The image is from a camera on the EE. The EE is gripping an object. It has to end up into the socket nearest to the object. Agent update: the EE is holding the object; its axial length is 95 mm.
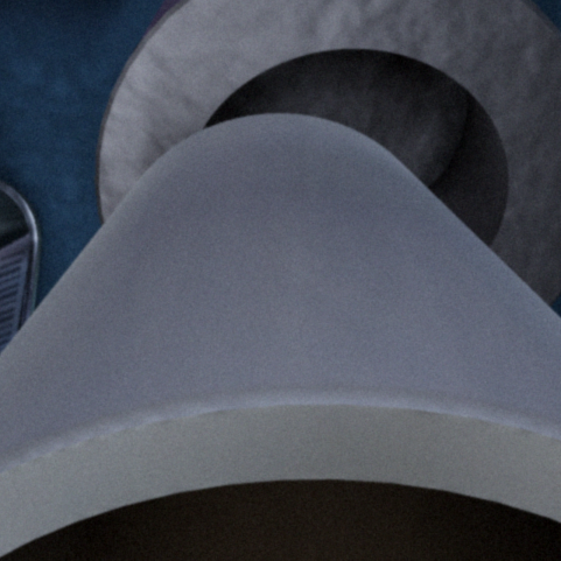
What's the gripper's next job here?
Swing the object's back end 3° left and 14° to the far side, pivoting on its leading end. Shift the object 10.6 mm right and 2.5 mm to the near side. Then push it straight in.
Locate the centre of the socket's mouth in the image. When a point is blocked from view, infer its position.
[342, 199]
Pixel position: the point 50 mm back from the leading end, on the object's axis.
[279, 428]
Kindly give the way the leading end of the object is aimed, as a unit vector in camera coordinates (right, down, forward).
[0.06, -0.22, 0.97]
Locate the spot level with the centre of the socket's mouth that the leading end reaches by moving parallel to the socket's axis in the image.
[275, 214]
